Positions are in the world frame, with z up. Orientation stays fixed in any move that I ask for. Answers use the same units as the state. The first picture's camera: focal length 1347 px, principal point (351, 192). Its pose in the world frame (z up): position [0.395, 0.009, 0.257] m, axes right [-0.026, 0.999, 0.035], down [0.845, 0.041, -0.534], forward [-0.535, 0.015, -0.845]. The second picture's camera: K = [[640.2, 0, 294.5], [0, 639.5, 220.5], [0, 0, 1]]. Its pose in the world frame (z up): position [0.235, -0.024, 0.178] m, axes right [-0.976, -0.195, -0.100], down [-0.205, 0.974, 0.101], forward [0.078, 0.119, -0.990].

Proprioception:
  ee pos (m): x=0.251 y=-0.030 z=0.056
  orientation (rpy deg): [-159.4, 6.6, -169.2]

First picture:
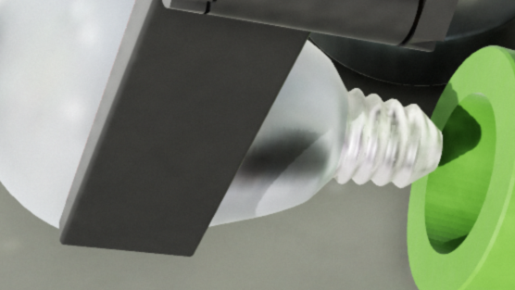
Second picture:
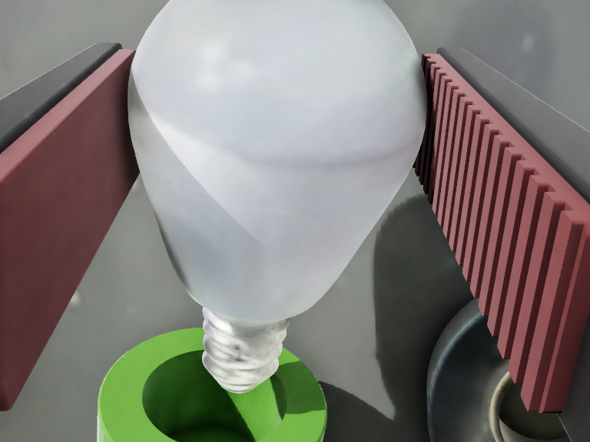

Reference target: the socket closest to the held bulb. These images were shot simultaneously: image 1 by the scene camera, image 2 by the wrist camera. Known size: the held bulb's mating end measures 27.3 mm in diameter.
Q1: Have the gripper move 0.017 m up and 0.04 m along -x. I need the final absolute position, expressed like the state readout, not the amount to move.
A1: x=0.211 y=-0.030 z=0.073
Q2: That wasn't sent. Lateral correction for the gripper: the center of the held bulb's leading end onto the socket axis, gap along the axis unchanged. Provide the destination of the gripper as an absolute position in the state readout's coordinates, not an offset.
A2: x=0.255 y=-0.030 z=0.056
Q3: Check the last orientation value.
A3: [-159.4, 6.6, -169.2]
